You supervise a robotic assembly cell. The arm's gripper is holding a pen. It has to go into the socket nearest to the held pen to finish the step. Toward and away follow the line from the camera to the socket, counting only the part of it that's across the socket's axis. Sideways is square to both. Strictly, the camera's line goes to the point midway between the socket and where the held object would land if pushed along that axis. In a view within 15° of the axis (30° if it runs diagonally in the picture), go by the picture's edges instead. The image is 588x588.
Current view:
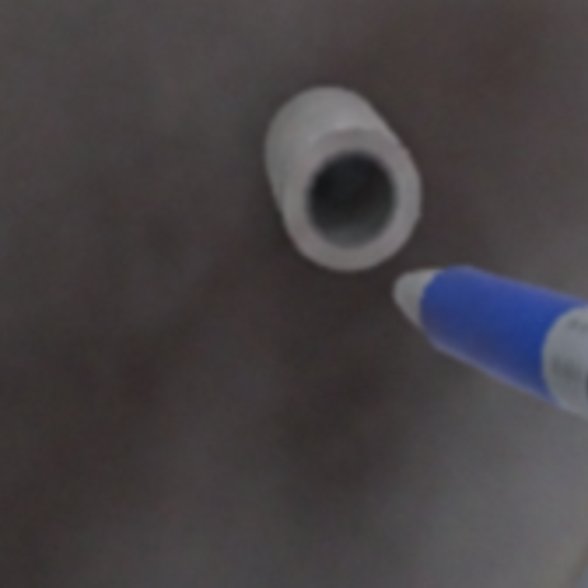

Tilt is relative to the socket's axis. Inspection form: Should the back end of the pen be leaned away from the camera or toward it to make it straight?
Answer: The back end should be leaned 4° away from the camera.
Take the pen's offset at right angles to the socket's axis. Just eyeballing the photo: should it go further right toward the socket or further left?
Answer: It should go further left.
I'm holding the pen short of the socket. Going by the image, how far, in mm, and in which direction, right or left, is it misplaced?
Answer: 0.9 mm, right
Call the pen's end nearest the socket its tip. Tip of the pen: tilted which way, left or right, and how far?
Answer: 11° to the left
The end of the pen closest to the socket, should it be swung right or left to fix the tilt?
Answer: It should be swung right.
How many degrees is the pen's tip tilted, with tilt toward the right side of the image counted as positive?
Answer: -11°
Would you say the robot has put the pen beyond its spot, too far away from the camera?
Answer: Yes
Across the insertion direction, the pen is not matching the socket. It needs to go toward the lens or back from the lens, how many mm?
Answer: Toward the lens, 8.2 mm.
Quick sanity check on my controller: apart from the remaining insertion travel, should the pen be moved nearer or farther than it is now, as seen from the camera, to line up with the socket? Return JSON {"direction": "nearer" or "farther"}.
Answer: {"direction": "nearer"}
